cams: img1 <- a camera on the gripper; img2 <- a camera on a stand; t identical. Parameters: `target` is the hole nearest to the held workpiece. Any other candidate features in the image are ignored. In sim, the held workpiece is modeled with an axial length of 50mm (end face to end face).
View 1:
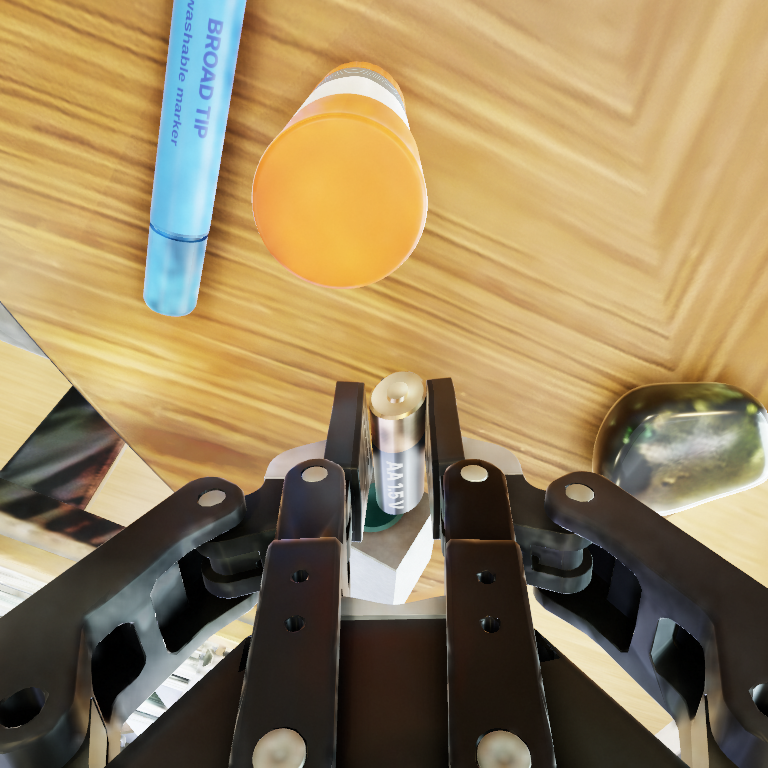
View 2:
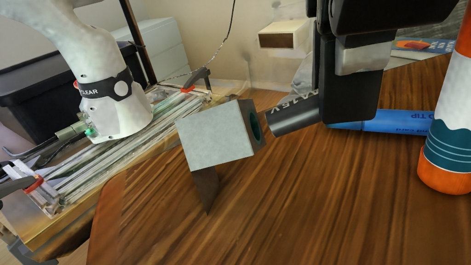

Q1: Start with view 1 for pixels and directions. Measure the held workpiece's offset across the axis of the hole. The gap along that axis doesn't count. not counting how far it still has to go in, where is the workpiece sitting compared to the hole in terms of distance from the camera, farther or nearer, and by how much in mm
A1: nearer, 1.9 mm

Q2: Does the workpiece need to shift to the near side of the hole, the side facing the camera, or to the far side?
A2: far

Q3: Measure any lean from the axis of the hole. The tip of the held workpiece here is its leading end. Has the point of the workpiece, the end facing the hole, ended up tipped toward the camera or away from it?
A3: Away from it

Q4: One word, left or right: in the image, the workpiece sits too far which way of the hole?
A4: right

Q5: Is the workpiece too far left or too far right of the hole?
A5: right

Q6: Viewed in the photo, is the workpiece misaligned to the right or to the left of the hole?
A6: Right

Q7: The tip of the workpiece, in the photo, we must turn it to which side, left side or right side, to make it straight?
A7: left

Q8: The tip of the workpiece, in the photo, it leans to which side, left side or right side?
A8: right
